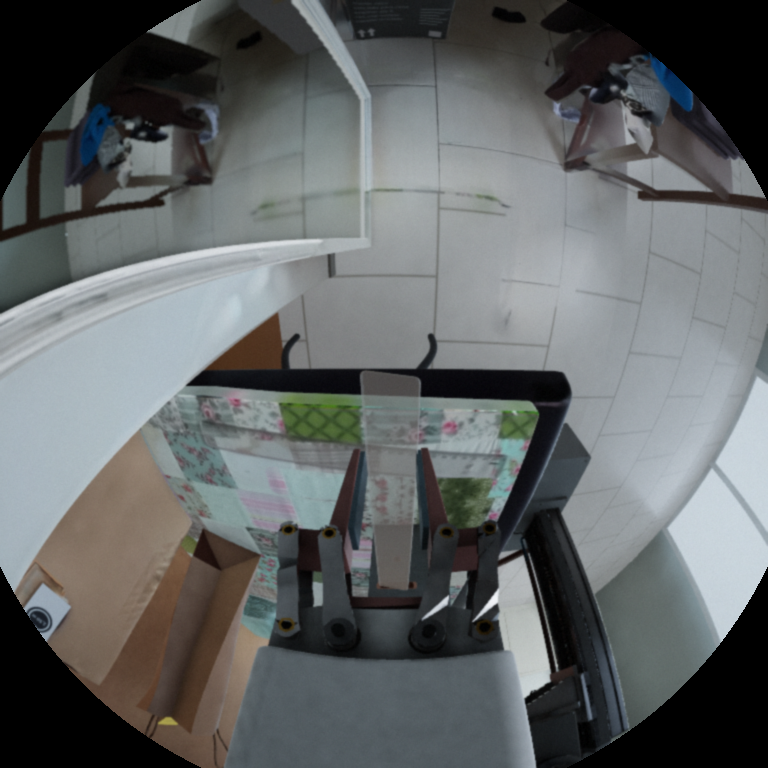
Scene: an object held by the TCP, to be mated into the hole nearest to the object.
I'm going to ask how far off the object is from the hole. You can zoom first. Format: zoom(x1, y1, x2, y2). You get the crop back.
zoom(350, 510, 450, 610)
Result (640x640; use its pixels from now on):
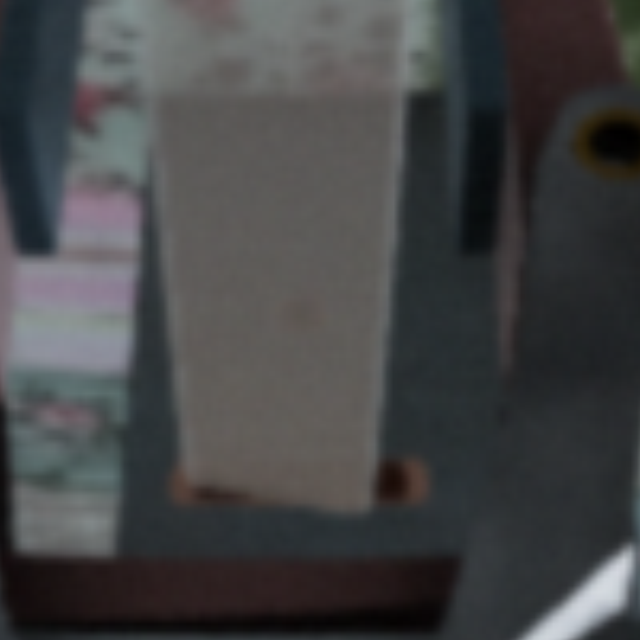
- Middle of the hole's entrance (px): (299, 482)
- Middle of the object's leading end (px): (277, 496)
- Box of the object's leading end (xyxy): [187, 473, 368, 518]
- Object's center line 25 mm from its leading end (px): (276, 425)
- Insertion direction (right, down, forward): [0.05, 0.88, 0.47]
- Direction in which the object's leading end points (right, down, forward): [0.03, 0.92, 0.40]
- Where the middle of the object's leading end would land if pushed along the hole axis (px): (277, 499)

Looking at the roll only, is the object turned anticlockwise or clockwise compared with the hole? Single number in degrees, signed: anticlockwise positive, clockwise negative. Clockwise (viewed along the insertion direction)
-12

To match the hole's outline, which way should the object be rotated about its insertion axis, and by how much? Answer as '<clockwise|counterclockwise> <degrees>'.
counterclockwise 12

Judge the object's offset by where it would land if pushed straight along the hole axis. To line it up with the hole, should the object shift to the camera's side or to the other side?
the other side

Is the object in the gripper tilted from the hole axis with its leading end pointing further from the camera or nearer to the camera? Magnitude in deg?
5 deg nearer

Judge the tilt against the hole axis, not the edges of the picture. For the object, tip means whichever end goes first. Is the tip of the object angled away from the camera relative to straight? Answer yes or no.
no

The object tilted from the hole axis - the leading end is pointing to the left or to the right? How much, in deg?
1 deg left

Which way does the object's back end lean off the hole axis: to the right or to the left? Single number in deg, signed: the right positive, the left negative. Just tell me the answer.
+1
